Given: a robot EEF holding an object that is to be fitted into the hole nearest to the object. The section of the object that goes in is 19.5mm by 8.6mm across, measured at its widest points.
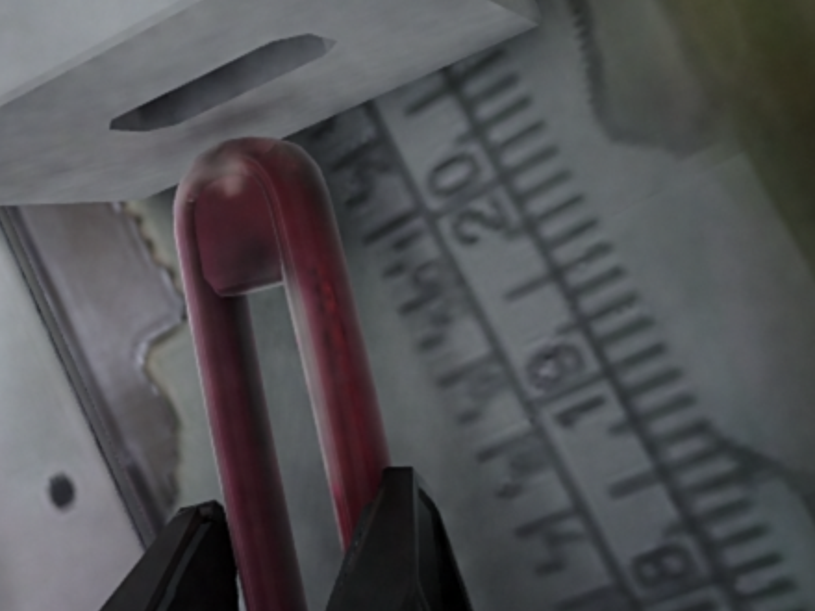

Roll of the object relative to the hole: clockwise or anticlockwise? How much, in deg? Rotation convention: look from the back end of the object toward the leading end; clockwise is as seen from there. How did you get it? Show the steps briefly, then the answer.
Across its leading end, its midline runs from (198, 155) to (276, 128)
Matched to the hole, that would run from (194, 154) to (279, 128)
So it's rolled about 8° anticlockwise
=> anticlockwise, 8°
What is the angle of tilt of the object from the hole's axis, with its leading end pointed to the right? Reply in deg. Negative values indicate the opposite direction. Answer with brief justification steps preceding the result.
Leading end at (236, 142)
50 mm back along its center line: (323, 587)
If it were straight, that would be at (379, 573)
The difference has a component of 57.6 px to the left
At about 9.19 px/mm, that's 57.6 / 9.19 = 6.3 mm
Its back end leans asin(6.3 / 50) = 7° that way, so its leading end points to the right
=> 7
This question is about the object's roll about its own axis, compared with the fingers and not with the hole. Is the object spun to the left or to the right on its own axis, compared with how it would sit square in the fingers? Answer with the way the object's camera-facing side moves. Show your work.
Across its leading end, its midline runs from (198, 155) to (276, 128)
Square in the fingers, that would run from (195, 155) to (279, 128)
So it's rolled about 6° to the left
=> left
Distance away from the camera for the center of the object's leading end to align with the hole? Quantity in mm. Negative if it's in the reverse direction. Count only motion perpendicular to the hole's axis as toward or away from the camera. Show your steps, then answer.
Leading end at (236, 142), hole at (220, 86)
Gap along the axis ≈ 2.5 mm
Pushed straight in, it lands at (229, 121)
Its miss has a component of 35.6 px further from the camera
Scale that way ≈ 2.18 px/mm
Offset = 35.6 / 2.18 = 16.3 mm
=> -16.3
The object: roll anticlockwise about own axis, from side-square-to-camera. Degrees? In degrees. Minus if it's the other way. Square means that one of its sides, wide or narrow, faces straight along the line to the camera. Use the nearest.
35
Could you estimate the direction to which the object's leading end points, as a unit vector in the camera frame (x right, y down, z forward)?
[-0.19, -0.98, 0.07]
